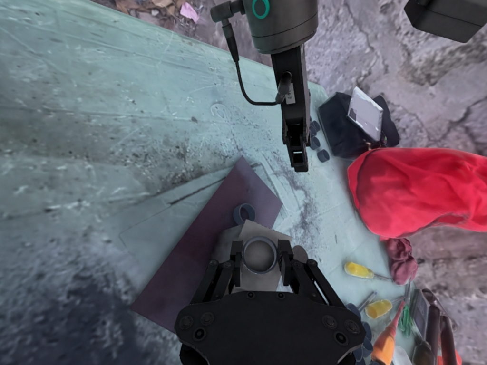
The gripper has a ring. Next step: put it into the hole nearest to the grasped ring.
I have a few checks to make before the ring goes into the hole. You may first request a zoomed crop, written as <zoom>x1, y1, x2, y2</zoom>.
<zoom>200, 210, 300, 310</zoom>
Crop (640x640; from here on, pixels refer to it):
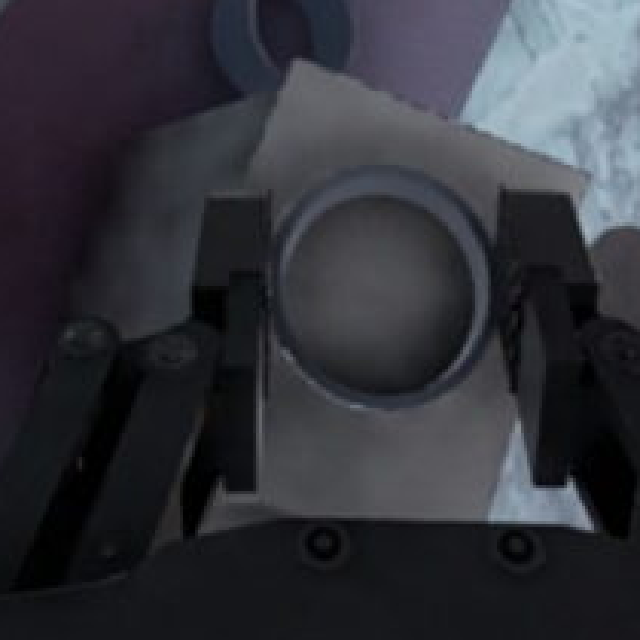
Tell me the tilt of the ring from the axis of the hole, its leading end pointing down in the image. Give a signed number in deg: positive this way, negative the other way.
0
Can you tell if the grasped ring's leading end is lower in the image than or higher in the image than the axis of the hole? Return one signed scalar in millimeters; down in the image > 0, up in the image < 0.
2.9
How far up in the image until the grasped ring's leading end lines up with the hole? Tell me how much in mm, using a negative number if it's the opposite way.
2.9
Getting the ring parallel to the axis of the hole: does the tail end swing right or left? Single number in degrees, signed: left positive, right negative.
0
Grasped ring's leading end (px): x=379, y=293
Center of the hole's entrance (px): x=373, y=278
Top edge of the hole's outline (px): x=370, y=164
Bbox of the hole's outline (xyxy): [261, 164, 486, 401]
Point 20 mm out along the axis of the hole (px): x=380, y=262
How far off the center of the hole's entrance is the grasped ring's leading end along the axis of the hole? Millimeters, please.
Can't tell exactly when looking along the axis: roughly 0 to 15 mm. A side view would settle it.
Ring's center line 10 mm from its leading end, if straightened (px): x=382, y=285
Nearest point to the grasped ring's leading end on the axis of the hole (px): x=377, y=270
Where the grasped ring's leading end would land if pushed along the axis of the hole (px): x=375, y=300
